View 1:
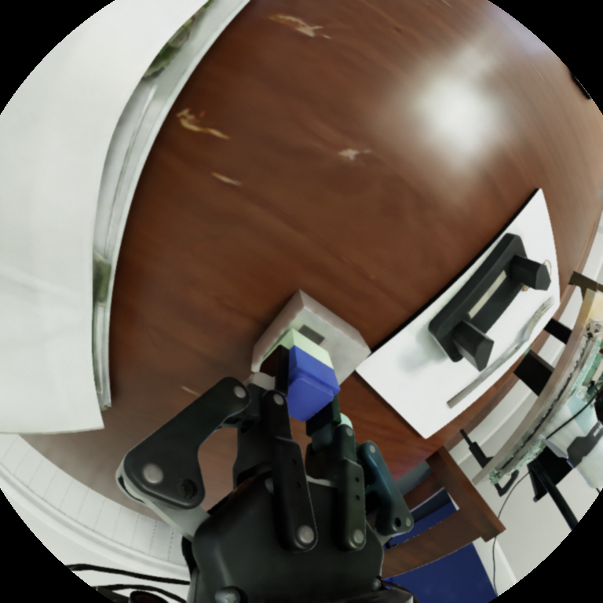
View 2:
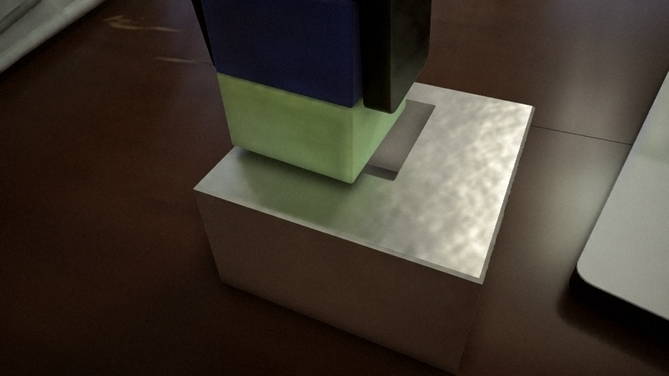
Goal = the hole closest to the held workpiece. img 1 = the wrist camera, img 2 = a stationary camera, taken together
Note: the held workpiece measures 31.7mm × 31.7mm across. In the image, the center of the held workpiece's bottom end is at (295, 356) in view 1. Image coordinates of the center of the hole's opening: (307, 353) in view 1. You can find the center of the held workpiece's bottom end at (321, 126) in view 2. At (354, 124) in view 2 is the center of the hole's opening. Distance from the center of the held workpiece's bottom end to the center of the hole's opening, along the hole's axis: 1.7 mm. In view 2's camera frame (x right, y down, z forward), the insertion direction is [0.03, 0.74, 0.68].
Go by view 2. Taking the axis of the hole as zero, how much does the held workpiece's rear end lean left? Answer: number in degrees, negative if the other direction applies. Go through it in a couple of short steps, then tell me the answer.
Leading end at (321, 126)
30 mm back along its center line: (315, 7)
If it were straight, that would be at (315, 6)
The difference has a component of 0.4 px right
At about 4.87 px/mm, that's 0.4 / 4.87 = 0.1 mm
Its rear end leans asin(0.1 / 30) = 0° that way
Answer: 0
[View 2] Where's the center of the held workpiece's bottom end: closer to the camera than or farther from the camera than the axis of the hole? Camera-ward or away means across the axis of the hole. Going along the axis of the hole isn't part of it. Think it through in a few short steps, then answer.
View 2: leading end at (321, 126), hole at (354, 124)
View 1: leading end at (295, 356), hole at (307, 353)
Let g be the gap along the axis, d the offset away from view 2's camera, and s the offset to the right in view 2
s ≈ -8.3 mm
In view 2 it looks -0.2 mm out along the axis: 0.82 g + 0.58 d + 0.02 s = -0.2
In view 1 it looks 0.1 mm out along the axis: 0.57 g - 0.76 d + 0.32 s = 0.1
Solving: g = 1.6 mm, d = -2.4 mm
Answer: Closer
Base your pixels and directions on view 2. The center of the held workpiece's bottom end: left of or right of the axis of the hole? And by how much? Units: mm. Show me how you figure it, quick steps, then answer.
Leading end at (321, 126), hole at (354, 124)
Gap along the axis ≈ 1.7 mm
Pushed straight in, it lands at (322, 131)
Its miss has a component of 32.9 px left
Scale that way ≈ 3.98 px/mm
Offset = 32.9 / 3.98 = 8.3 mm
Answer: 8.3 mm left
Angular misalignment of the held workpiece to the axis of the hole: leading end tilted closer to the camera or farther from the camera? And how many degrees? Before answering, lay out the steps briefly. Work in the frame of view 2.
Leading end at (321, 126)
30 mm back along its center line: (315, 7)
If it were straight, that would be at (315, 6)
The difference has a component of 1.3 px closer to the camera
At about 1.98 px/mm, that's 1.3 / 1.98 = 0.7 mm
Its rear end leans asin(0.7 / 30) = 1° that way, so its leading end points farther from the camera
Answer: 1° farther
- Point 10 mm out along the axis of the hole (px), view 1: (309, 361)
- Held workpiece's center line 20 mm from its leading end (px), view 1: (298, 374)
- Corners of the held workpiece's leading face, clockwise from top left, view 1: (292, 327), (328, 351), (298, 380), (263, 359)
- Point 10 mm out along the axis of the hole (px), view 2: (354, 90)
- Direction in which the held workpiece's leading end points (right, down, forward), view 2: [0.03, 0.72, 0.69]
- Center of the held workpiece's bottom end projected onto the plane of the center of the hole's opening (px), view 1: (295, 354)
